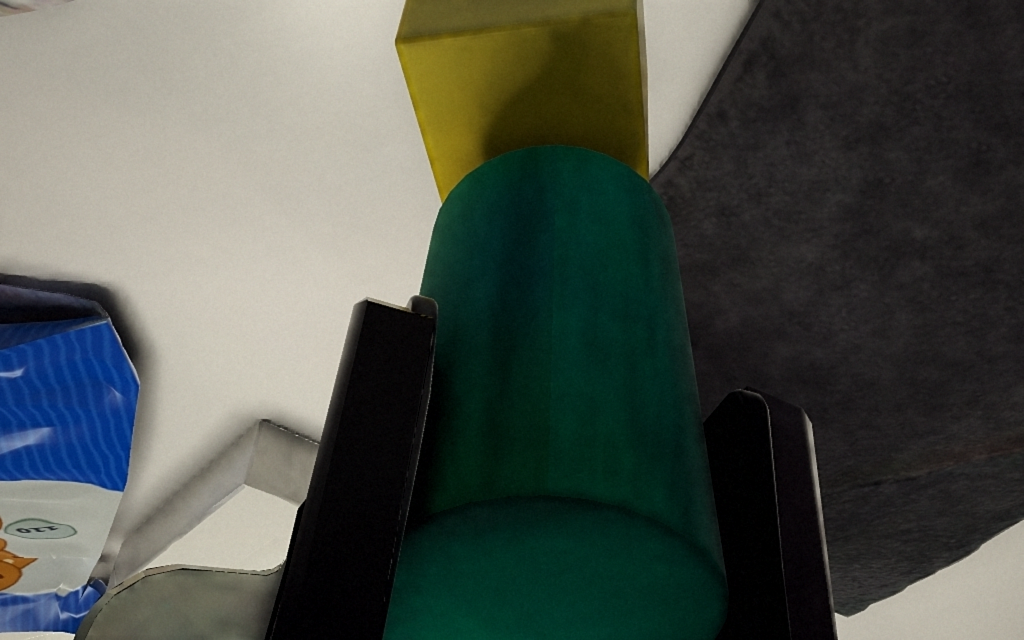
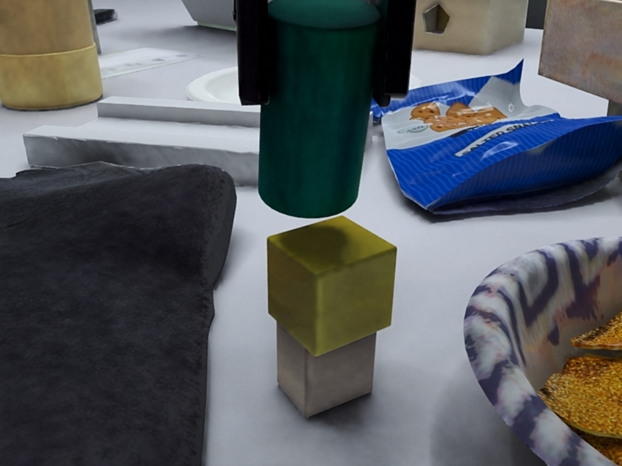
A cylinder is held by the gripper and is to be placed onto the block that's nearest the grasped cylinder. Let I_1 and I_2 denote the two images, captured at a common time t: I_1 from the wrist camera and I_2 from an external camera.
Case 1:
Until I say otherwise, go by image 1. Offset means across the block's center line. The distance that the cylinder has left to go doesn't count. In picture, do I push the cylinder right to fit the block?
No

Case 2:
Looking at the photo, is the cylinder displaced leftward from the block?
No

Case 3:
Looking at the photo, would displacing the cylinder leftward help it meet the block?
Yes

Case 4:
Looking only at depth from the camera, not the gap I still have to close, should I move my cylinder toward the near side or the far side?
Toward the near side.

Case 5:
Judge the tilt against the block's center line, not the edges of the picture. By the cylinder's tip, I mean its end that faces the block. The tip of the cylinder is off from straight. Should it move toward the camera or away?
toward

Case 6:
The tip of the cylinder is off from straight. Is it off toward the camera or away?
away
